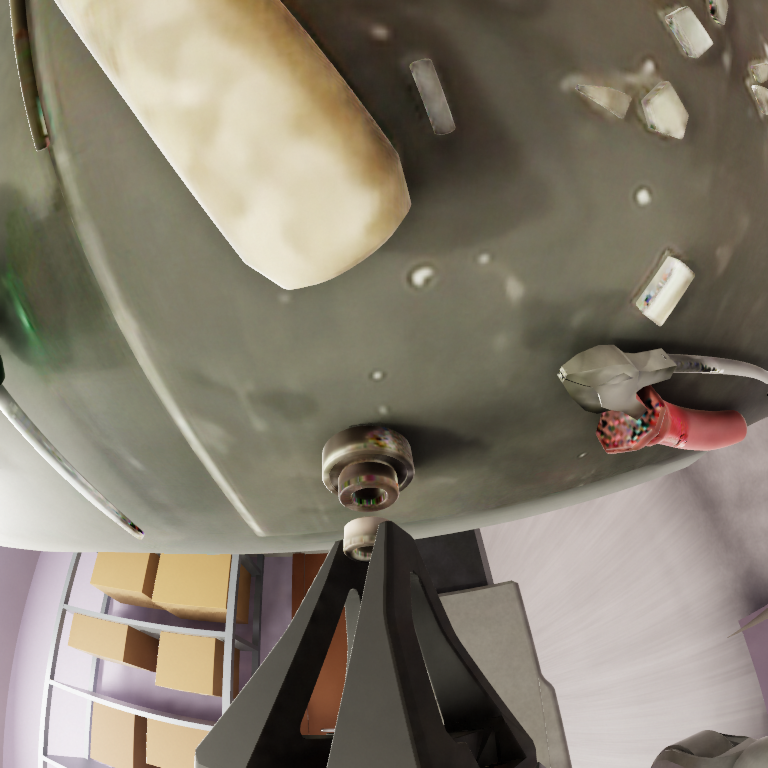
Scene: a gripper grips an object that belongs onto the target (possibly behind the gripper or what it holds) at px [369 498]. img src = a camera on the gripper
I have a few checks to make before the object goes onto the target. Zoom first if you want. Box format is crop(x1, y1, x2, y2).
crop(300, 460, 430, 590)
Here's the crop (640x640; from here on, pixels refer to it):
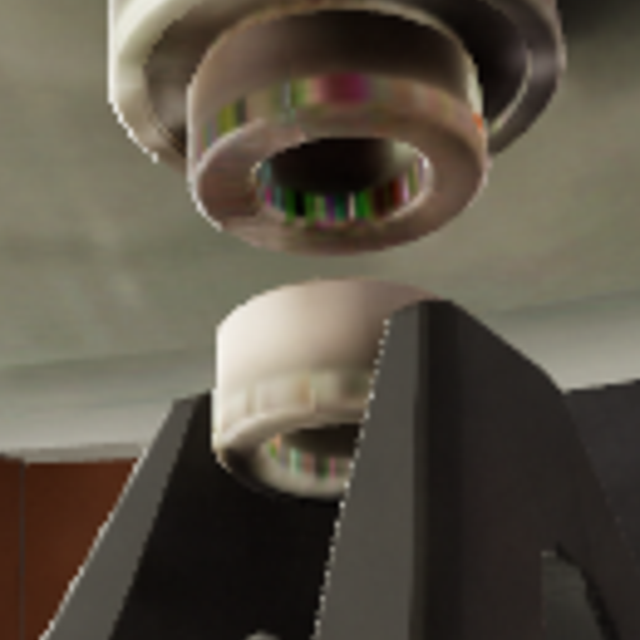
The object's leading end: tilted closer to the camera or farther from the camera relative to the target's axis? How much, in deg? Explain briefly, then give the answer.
Leading end at (348, 332)
10 mm back along its center line: (350, 478)
If it were straight, that would be at (362, 479)
The difference has a component of 1.2 px closer to the camera
At about 6.31 px/mm, that's 1.2 / 6.31 = 0.2 mm
Its rear end leans asin(0.2 / 10) = 1° that way, so its leading end points farther from the camera
=> 1° farther
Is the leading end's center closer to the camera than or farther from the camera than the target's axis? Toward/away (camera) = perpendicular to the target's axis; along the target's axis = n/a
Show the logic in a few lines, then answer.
Leading end at (348, 332), target at (341, 190)
Gap along the axis ≈ 8.8 mm
Pushed straight on, it lands at (338, 213)
Its miss has a component of 22.5 px farther from the camera
Scale that way ≈ 7.99 px/mm
Offset = 22.5 / 7.99 = 2.8 mm
=> Farther
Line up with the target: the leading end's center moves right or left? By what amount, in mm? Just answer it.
0.3 mm right
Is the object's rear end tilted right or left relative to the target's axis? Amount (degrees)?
4° left
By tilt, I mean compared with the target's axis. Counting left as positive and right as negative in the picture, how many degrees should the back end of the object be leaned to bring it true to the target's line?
-4°
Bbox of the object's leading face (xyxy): [217, 269, 479, 388]
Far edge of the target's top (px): (347, 262)
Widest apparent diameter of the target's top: 302 px
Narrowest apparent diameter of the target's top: 154 px
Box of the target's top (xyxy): [190, 106, 491, 262]
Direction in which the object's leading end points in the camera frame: [-0.03, -0.65, 0.76]
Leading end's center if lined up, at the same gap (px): (352, 311)
